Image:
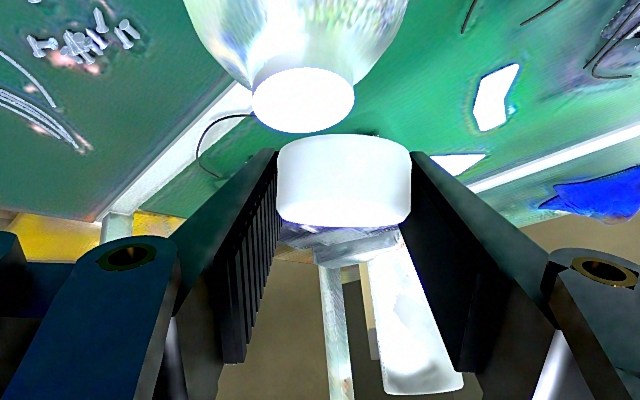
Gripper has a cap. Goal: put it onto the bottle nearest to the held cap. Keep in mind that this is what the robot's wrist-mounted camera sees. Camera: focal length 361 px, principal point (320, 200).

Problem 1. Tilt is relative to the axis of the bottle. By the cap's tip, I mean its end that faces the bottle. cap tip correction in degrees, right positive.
-8
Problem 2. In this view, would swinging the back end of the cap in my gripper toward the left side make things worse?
Yes
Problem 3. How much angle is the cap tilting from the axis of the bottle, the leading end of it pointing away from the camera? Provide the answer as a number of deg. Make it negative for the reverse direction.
-11
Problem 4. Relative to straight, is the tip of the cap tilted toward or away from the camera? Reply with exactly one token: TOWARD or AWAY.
TOWARD
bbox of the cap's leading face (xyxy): [277, 133, 410, 175]
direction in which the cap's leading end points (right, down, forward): [0.03, -0.98, 0.19]
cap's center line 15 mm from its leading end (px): (342, 212)
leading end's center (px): (343, 157)
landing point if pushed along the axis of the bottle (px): (336, 100)
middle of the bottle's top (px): (303, 104)
